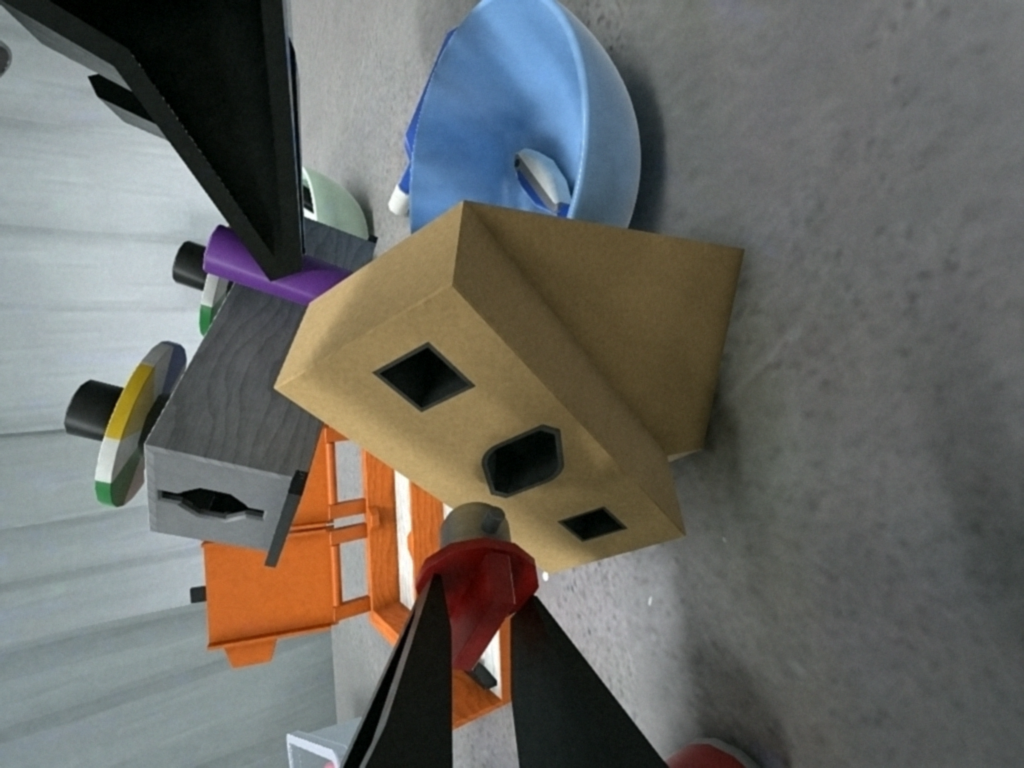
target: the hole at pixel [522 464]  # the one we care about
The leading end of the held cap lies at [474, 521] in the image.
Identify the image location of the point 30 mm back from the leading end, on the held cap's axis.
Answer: [481, 636]

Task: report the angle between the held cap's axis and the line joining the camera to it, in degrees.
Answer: 48°

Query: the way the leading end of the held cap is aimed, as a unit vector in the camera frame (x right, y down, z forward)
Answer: [-0.11, -0.55, 0.83]

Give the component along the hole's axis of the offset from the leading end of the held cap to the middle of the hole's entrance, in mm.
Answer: 12 mm

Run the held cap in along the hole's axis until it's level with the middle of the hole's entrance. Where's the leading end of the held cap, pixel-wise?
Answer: [476, 478]

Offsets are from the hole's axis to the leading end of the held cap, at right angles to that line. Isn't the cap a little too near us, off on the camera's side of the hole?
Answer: No

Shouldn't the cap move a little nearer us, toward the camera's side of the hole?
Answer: Yes

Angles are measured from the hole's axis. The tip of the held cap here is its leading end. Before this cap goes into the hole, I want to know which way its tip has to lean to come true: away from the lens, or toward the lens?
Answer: Toward the lens

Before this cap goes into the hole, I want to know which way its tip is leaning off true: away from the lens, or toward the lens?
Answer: Away from the lens
